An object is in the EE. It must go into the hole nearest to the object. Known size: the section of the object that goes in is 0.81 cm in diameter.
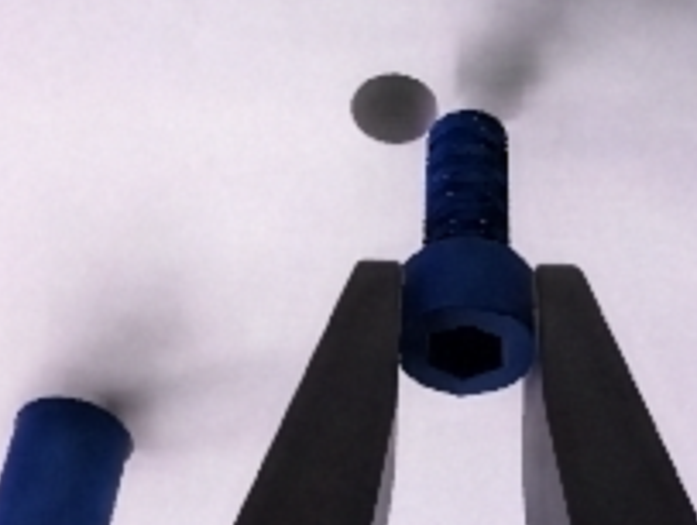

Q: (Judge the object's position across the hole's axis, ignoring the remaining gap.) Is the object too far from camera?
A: No

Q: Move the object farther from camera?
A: Yes

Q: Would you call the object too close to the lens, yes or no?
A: Yes

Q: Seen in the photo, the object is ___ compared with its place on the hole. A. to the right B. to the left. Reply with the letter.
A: A

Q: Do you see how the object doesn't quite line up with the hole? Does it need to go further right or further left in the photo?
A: It needs to go further left.

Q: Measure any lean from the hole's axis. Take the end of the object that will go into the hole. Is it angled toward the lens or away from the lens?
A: Toward the lens

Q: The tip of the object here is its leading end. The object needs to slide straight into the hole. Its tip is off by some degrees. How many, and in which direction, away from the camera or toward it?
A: 3 degrees, toward the camera.
